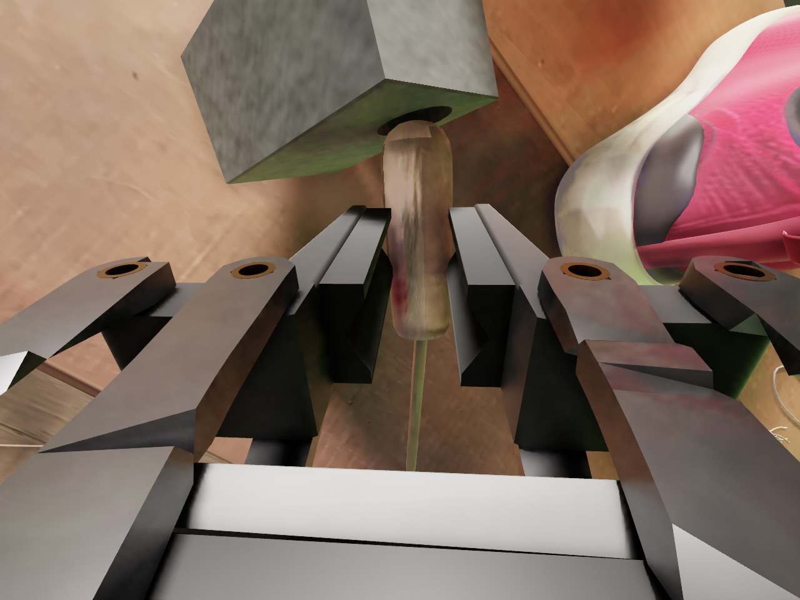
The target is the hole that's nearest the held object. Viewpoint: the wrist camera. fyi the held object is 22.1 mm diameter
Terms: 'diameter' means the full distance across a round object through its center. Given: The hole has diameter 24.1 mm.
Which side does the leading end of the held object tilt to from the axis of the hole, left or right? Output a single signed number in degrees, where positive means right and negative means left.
12

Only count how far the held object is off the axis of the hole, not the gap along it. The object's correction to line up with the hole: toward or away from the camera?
Away

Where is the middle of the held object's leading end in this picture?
x=415, y=122

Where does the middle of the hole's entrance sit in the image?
x=414, y=121

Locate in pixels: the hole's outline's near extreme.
x=411, y=111

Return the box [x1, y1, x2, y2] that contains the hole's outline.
[377, 106, 451, 135]

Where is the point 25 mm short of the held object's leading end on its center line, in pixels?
x=417, y=207

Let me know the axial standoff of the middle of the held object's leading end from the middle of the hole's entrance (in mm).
1

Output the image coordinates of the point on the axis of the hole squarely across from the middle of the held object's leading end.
x=414, y=125

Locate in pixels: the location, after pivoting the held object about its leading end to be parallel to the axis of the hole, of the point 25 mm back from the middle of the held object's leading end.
x=434, y=205

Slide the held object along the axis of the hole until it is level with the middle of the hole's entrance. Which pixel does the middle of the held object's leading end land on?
x=414, y=119
